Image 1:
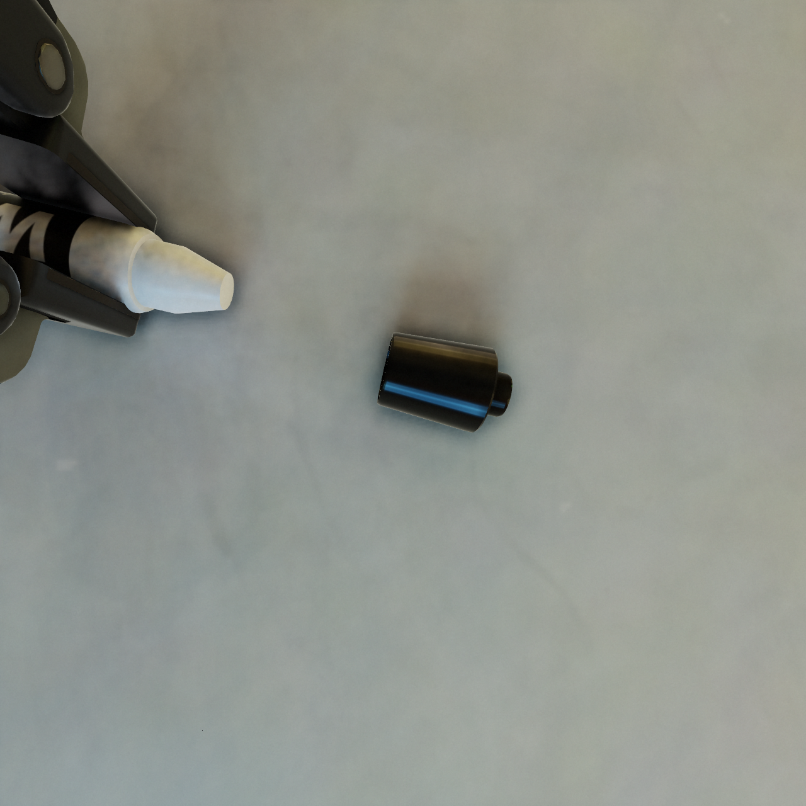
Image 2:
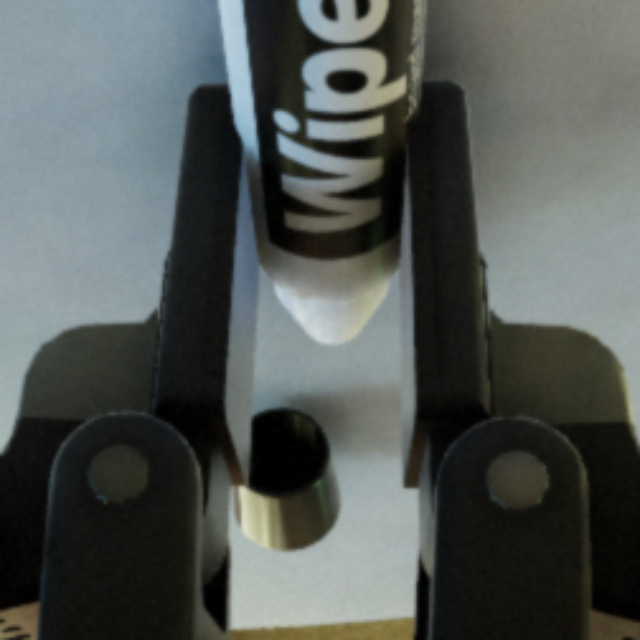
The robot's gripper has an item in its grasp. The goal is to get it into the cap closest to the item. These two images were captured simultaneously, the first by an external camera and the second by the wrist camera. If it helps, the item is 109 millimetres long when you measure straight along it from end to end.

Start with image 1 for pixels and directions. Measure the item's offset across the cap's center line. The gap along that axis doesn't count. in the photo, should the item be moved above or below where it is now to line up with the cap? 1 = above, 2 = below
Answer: 2

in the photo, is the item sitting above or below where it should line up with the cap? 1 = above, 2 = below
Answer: 1

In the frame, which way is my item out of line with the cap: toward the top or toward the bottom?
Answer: top

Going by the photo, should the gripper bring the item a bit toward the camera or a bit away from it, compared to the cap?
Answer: A bit toward the camera, 3.4 mm.
